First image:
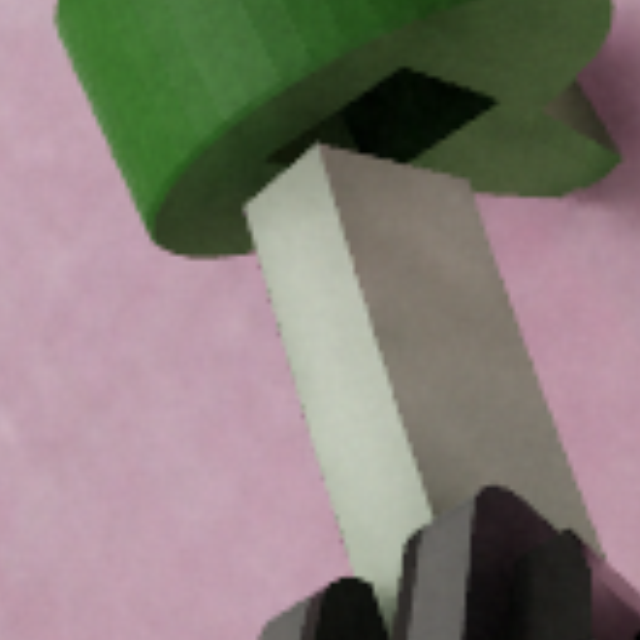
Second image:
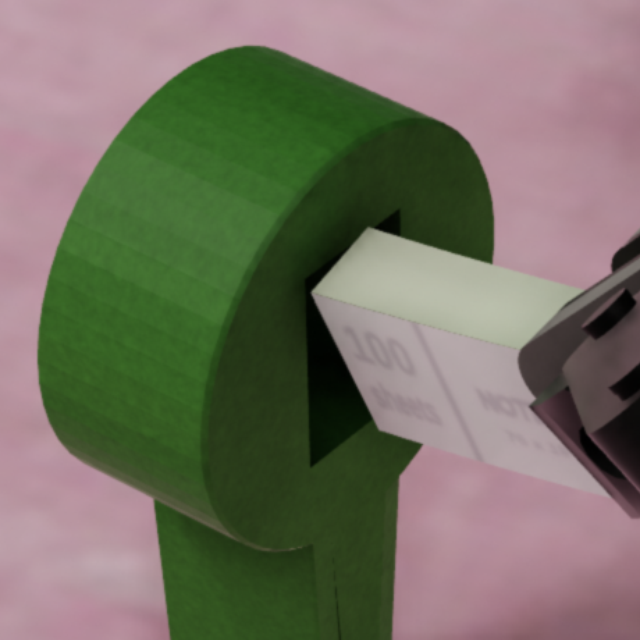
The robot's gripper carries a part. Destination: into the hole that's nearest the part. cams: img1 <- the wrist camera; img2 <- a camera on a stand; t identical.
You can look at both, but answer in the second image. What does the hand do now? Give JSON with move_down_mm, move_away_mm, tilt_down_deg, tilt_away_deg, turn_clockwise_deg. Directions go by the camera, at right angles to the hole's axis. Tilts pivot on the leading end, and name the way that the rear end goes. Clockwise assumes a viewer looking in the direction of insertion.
{"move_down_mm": 1.6, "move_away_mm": 6.3, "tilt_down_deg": 8, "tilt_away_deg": 11, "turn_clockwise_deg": 14}
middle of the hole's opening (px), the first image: (388, 129)
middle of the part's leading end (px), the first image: (358, 193)
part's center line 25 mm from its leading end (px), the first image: (456, 459)
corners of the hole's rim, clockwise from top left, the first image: (261, 160), (402, 66), (502, 100), (376, 183)
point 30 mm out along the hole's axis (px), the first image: (551, 436)
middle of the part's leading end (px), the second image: (373, 329)
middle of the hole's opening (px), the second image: (354, 338)
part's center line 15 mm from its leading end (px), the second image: (486, 357)
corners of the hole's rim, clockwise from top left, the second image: (304, 279), (400, 207), (402, 395), (310, 468)
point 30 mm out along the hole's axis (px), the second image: (594, 451)
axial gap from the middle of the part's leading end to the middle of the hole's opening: 5.2 mm
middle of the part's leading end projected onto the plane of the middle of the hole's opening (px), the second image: (332, 310)
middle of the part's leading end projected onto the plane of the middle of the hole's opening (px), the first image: (332, 142)
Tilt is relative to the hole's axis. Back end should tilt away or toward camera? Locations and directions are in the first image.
away
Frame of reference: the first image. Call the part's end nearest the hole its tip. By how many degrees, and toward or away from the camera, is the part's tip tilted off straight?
12 degrees, away from the camera.
